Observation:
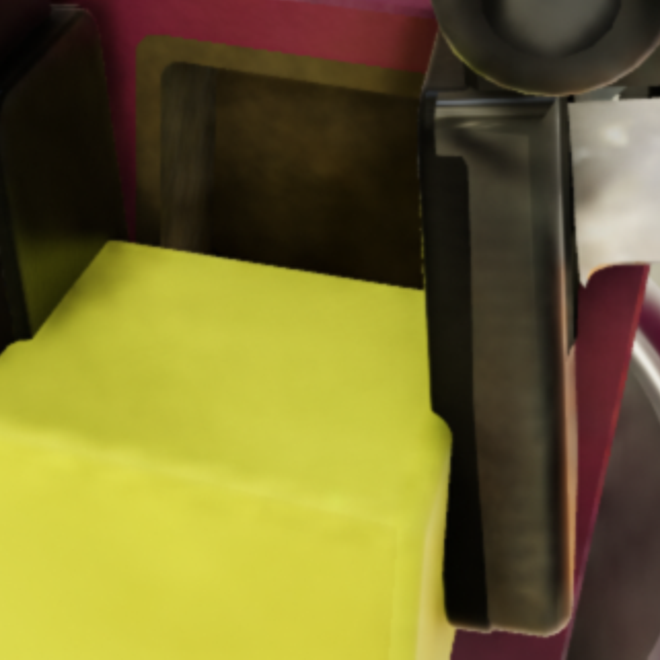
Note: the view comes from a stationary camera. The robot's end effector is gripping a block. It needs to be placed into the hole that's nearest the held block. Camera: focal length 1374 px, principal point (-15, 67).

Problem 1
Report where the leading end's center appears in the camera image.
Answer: (275, 430)

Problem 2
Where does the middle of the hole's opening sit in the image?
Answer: (342, 255)

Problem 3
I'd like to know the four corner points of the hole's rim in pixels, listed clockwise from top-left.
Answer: (160, 58), (576, 122), (520, 447), (159, 360)

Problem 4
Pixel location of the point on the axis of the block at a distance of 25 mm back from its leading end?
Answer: (177, 635)

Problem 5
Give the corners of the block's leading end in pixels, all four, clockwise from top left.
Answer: (100, 230), (485, 292), (456, 636), (102, 543)

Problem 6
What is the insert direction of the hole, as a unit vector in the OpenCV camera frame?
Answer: [0.41, -0.46, 0.79]

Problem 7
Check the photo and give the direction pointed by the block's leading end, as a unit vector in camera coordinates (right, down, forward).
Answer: [0.43, -0.29, 0.86]

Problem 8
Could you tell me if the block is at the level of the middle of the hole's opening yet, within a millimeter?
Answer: No

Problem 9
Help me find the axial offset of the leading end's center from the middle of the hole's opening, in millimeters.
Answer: 14 mm

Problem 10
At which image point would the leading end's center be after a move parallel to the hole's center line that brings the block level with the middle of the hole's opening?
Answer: (315, 321)

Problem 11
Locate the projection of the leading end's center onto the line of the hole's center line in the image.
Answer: (304, 362)

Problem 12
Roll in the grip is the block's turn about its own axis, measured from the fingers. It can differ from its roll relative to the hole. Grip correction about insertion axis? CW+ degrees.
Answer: -6°

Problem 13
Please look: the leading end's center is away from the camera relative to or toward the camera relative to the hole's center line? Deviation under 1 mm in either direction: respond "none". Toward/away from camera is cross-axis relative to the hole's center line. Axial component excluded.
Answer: Away

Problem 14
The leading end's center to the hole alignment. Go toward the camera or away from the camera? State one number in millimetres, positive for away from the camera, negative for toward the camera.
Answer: -8

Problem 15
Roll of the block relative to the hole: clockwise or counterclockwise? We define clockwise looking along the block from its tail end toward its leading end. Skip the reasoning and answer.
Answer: Counterclockwise

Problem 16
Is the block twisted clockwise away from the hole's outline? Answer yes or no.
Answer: No

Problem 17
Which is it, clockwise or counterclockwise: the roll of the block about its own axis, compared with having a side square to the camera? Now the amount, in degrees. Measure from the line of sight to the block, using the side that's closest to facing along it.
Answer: Counterclockwise, 19 degrees

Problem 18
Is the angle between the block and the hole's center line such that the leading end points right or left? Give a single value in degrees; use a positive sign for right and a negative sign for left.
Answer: 3

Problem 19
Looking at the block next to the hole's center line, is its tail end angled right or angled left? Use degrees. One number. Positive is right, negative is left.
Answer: -3

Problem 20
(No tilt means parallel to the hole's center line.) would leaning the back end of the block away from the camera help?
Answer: yes

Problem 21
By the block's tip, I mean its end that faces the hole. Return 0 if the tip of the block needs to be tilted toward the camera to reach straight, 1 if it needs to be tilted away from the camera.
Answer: 0
